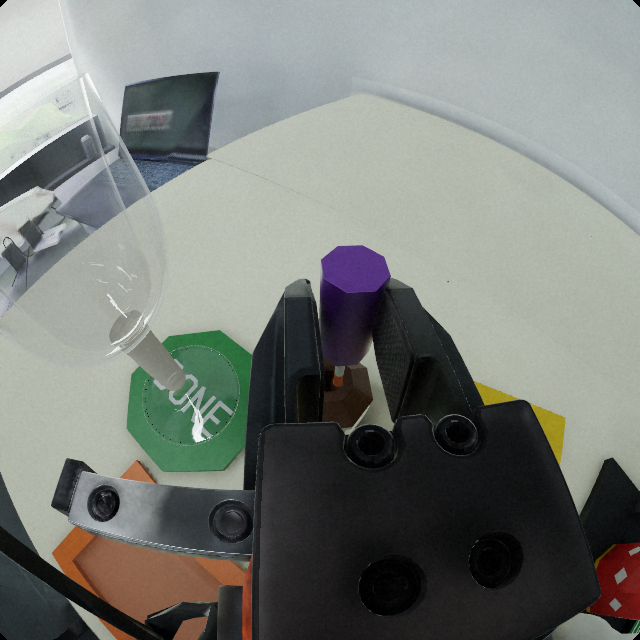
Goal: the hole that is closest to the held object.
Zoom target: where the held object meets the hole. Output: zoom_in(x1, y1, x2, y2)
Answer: zoom_in(270, 330, 370, 430)
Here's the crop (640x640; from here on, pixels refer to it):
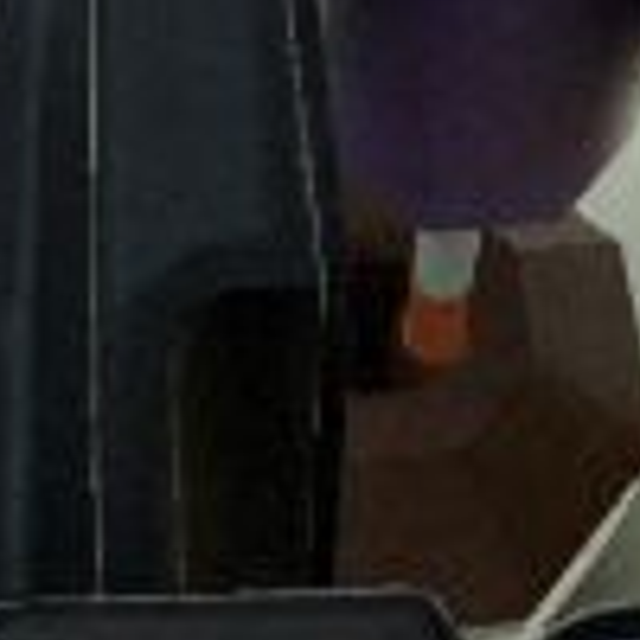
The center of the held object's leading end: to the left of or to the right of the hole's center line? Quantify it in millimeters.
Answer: Right, 3.9 mm
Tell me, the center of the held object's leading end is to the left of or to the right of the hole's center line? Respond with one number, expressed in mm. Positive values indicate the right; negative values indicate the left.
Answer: 3.9
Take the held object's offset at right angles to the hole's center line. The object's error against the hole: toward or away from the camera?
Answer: Toward
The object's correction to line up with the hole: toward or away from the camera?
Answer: Away
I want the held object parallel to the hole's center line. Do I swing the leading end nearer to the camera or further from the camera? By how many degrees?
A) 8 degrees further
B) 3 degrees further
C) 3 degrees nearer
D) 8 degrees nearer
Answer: B
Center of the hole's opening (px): [382, 318]
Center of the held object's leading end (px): [430, 343]
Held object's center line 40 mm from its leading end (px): [478, 55]
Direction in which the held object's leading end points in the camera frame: [-0.02, 0.58, 0.81]
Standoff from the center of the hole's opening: 2.5 mm
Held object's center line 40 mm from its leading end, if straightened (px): [478, 84]
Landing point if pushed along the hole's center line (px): [428, 355]
